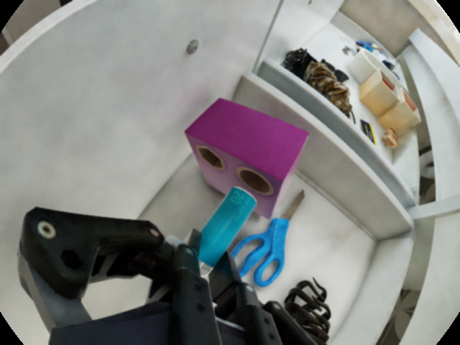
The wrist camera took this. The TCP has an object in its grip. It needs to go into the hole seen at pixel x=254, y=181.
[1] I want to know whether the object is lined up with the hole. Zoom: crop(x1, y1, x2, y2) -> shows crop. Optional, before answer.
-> crop(150, 150, 290, 290)
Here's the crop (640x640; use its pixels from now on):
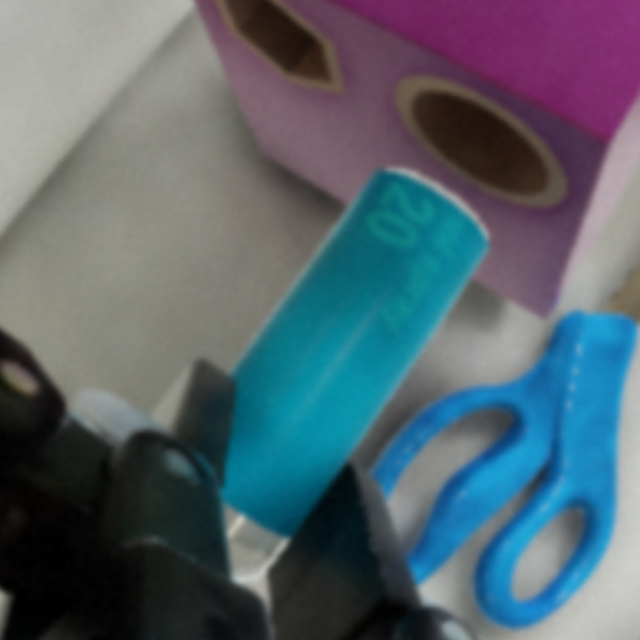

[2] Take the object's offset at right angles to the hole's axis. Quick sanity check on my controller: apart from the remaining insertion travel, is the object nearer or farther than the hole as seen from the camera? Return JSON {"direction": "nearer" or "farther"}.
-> {"direction": "farther"}

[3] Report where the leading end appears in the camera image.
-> [436, 203]

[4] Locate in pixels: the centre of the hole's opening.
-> [478, 145]

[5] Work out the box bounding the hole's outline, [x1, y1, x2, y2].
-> [410, 90, 549, 195]

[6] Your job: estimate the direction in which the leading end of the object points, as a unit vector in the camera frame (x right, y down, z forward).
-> [0.56, -0.75, 0.35]

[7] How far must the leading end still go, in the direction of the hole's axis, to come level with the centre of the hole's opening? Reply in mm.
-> 6.6 mm

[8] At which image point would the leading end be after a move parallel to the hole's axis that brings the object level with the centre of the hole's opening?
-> [456, 173]

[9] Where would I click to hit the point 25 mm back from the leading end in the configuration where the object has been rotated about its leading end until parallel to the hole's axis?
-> [352, 323]
